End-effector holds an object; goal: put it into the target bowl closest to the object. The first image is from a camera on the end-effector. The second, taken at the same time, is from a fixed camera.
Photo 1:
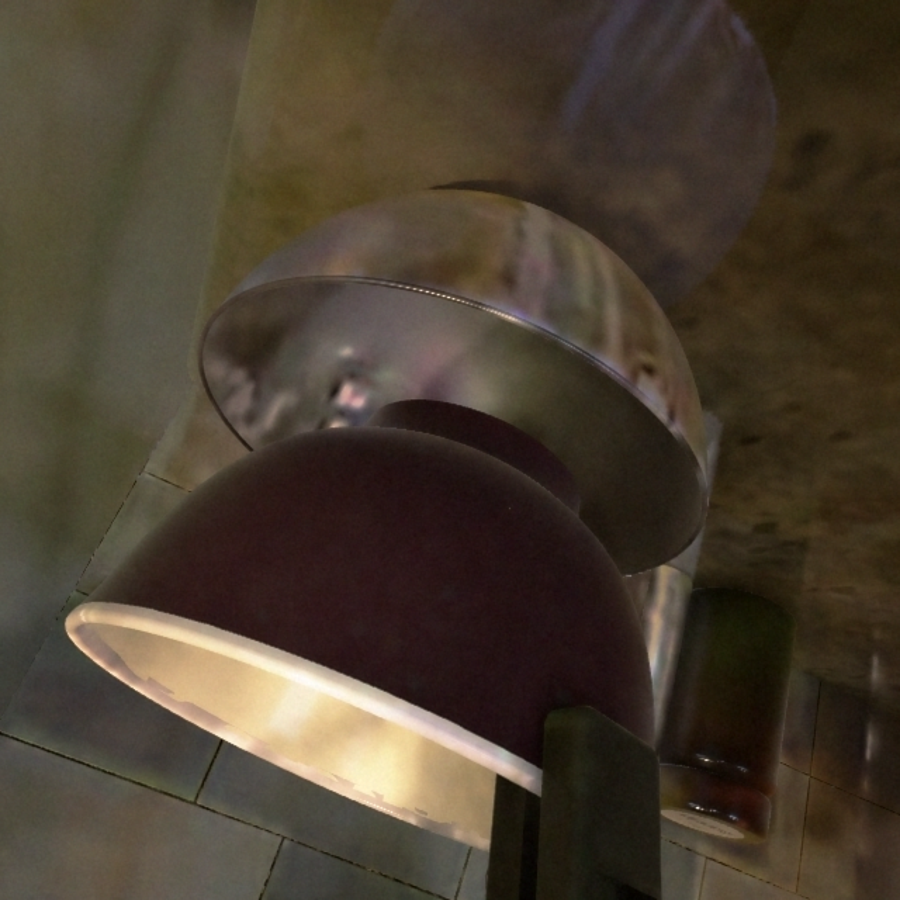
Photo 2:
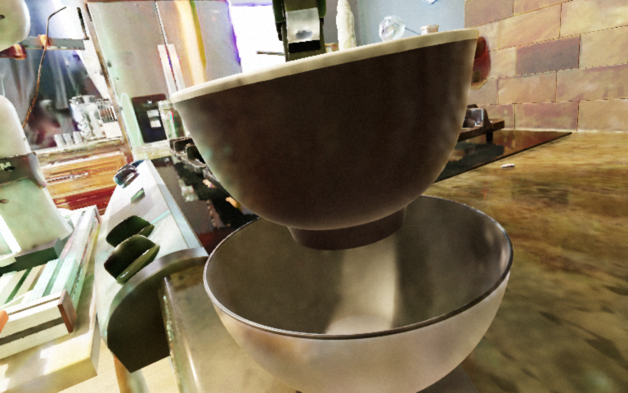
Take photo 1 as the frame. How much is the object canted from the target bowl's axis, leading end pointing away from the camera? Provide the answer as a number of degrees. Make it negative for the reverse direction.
1

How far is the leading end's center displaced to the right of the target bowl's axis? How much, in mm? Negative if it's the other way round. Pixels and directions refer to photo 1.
7.2

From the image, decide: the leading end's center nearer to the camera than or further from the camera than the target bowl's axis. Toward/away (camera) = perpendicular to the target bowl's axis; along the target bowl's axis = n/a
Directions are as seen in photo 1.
nearer

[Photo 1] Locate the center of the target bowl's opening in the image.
(440, 462)

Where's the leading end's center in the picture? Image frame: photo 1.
(470, 471)

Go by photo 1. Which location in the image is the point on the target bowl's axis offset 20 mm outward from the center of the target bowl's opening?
(412, 536)

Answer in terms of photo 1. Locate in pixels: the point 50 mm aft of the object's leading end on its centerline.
(383, 676)

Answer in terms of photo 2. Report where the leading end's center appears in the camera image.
(347, 222)

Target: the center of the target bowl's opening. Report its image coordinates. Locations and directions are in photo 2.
(348, 237)

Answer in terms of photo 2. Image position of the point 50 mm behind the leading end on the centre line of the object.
(327, 111)

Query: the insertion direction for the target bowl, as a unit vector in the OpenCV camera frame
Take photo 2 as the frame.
[0.14, 0.94, 0.30]

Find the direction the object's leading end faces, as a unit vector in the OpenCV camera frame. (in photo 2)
[0.19, 0.93, 0.31]

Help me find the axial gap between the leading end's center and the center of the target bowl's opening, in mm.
2.9 mm

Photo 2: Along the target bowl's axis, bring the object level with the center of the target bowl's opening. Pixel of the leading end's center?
(348, 228)

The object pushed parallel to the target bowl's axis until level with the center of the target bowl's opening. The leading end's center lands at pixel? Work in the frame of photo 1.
(473, 460)

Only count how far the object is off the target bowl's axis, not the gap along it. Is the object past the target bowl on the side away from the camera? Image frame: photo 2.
Yes

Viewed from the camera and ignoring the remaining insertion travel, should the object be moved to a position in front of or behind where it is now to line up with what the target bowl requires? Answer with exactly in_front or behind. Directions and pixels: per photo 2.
in_front
